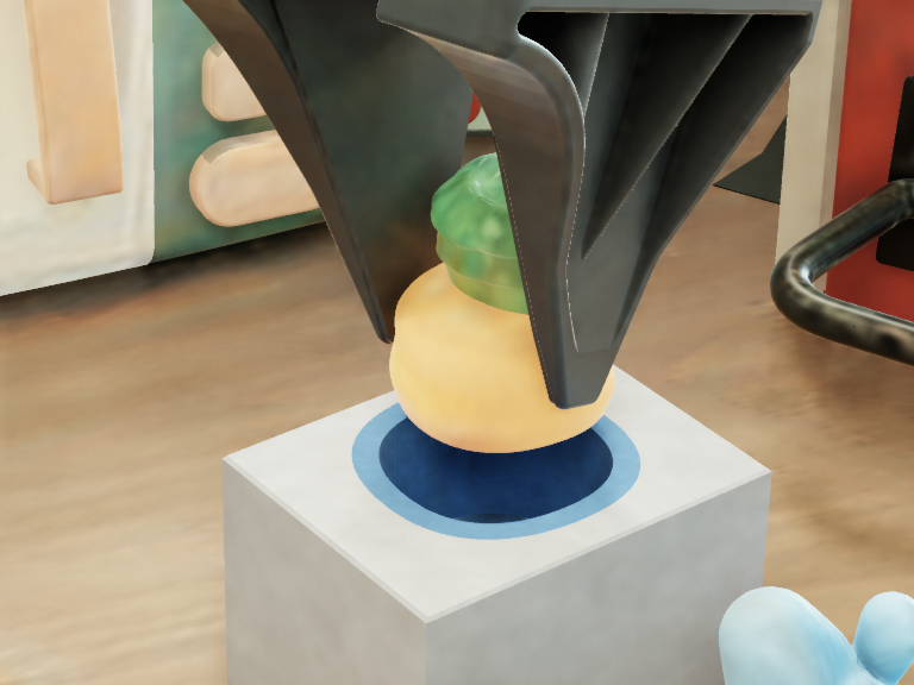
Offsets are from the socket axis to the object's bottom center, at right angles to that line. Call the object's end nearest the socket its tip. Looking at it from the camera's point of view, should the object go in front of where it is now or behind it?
front
